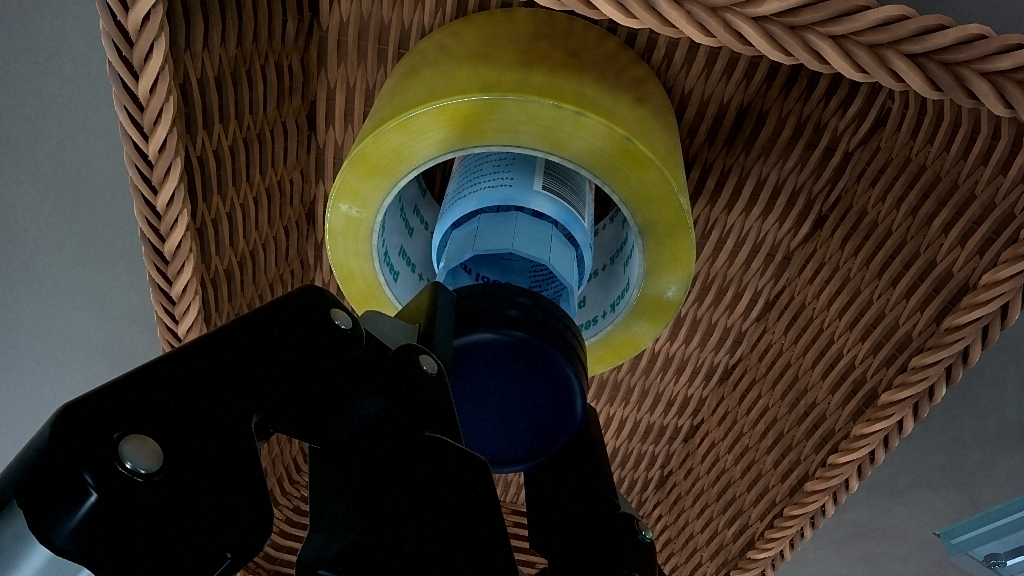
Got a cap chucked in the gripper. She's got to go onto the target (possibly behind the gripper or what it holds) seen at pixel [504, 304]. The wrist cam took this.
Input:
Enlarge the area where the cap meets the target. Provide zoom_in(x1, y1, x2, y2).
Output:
zoom_in(350, 200, 650, 500)
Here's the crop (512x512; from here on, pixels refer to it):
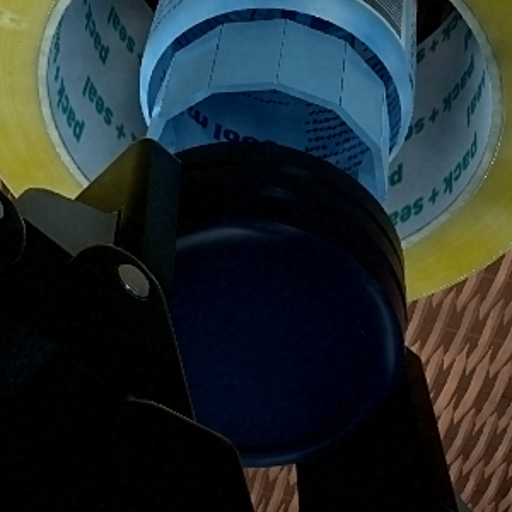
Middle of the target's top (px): [263, 178]
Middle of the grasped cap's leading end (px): [251, 267]
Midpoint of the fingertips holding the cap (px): [238, 286]
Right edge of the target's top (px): [386, 198]
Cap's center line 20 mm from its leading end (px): [236, 359]
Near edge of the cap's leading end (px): [271, 140]
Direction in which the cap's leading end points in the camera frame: [0.08, -0.54, 0.84]
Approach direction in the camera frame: [0.10, -0.66, 0.75]
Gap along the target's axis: 19.2 mm
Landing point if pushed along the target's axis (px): [264, 179]
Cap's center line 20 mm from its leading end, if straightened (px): [234, 375]

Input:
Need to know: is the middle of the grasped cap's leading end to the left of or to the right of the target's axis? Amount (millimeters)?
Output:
Right, 0.3 mm

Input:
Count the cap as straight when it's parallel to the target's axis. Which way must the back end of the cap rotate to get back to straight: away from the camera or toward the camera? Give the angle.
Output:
Away from the camera, 9°
